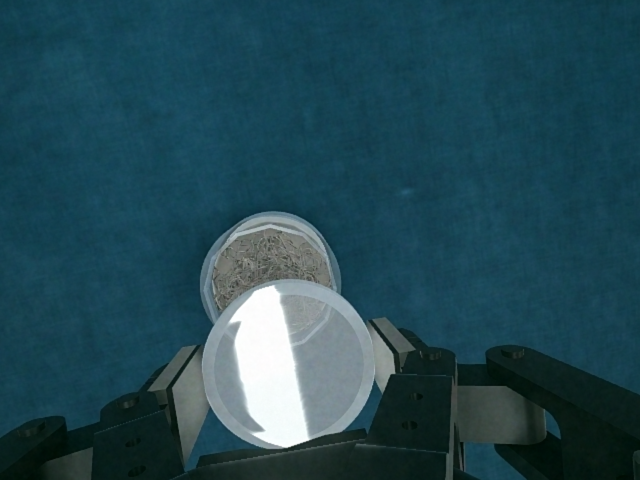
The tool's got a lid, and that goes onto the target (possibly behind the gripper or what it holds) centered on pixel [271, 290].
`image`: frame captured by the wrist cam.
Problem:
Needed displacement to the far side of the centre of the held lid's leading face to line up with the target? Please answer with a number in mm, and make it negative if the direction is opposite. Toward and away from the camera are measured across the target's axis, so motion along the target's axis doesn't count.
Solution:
-19.8
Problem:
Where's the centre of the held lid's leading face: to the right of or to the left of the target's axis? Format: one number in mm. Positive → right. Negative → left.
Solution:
9.1
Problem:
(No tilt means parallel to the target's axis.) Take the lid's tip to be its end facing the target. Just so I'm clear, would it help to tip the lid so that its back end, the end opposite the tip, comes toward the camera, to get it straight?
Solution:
No
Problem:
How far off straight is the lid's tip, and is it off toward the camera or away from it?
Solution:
5.1°, away from the camera
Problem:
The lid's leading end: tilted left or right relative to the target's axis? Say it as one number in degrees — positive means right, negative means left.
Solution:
-0.2
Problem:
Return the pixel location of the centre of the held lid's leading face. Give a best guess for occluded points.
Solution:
(290, 360)
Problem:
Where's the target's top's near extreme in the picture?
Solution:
(275, 224)
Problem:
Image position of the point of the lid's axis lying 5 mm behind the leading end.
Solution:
(290, 366)
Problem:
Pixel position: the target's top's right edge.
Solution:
(336, 293)
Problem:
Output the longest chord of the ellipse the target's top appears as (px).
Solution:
132
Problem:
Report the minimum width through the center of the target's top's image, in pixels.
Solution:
125
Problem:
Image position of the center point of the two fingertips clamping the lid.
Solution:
(289, 360)
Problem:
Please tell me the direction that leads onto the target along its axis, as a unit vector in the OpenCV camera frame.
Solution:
[-0.08, -0.16, 0.98]
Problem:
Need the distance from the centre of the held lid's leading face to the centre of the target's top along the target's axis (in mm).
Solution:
20.5
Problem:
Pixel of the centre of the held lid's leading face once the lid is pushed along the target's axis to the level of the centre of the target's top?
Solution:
(290, 337)
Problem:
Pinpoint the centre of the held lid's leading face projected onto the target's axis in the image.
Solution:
(268, 307)
